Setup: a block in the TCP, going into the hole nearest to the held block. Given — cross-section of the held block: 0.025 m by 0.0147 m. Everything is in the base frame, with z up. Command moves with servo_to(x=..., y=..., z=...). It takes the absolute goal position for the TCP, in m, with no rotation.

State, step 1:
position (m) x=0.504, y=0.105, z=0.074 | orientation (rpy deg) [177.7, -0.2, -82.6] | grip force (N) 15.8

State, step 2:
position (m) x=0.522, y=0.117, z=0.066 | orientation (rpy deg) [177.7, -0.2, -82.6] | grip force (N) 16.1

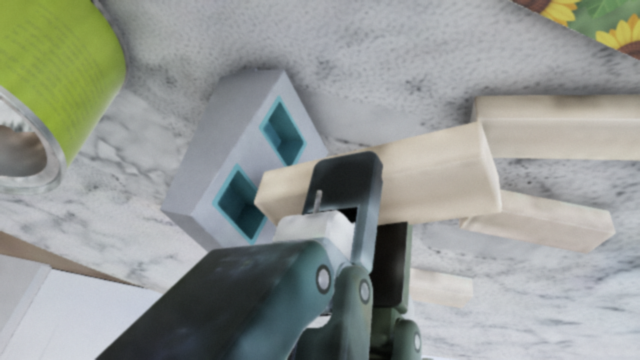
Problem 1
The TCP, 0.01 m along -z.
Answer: servo_to(x=0.522, y=0.117, z=0.056)
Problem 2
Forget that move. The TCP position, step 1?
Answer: x=0.504, y=0.105, z=0.074
